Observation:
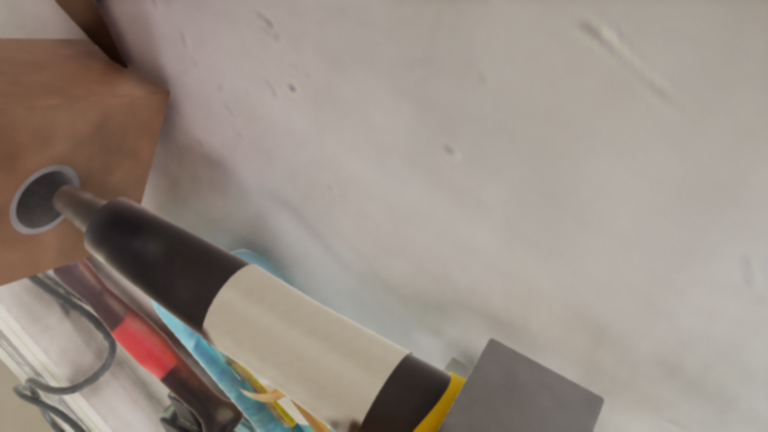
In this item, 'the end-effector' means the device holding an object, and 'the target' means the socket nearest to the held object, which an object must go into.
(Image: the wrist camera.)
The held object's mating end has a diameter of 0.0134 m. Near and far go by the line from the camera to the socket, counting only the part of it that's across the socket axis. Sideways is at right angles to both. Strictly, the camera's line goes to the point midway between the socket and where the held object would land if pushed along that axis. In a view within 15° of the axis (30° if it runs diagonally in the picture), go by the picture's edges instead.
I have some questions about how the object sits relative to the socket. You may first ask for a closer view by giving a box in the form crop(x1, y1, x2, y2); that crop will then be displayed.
crop(0, 100, 310, 410)
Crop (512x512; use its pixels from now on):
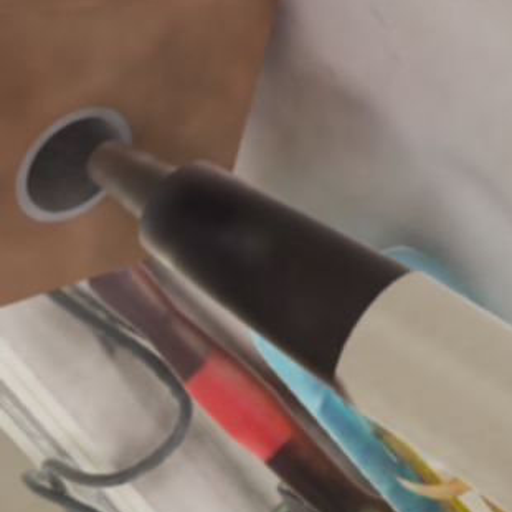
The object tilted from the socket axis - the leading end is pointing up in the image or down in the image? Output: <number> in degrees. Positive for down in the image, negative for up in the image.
3
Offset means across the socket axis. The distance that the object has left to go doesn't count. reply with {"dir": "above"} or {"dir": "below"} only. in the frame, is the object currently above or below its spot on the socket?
{"dir": "above"}
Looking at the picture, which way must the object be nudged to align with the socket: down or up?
Down
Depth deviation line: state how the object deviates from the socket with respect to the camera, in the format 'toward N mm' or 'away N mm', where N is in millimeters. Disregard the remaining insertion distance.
toward 2.2 mm
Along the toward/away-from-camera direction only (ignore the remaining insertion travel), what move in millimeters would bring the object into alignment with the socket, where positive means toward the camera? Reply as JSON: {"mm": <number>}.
{"mm": -2.2}
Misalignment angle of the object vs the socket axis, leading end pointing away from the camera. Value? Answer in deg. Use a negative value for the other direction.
-1
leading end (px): (106, 160)
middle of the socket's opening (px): (76, 165)
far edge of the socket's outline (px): (105, 185)
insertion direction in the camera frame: [-0.82, -0.49, 0.30]
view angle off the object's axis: 53°
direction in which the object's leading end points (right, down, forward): [-0.84, -0.46, 0.27]
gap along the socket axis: 4.8 mm
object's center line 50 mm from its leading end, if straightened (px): (404, 372)
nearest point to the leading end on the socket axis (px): (101, 183)
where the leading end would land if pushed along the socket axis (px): (80, 142)
